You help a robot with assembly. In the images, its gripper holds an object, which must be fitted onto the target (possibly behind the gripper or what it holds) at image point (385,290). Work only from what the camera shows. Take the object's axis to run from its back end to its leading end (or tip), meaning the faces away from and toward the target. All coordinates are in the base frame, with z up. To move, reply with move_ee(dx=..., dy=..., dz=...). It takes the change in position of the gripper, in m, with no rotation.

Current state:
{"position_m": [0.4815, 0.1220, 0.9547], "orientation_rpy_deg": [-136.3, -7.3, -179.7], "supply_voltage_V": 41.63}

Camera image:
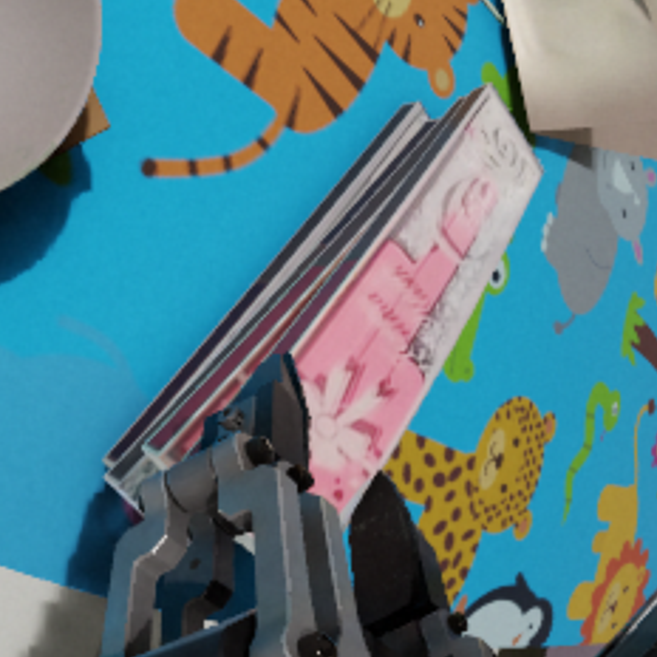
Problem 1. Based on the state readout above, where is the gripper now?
[0.4815, 0.1220, 0.9547]
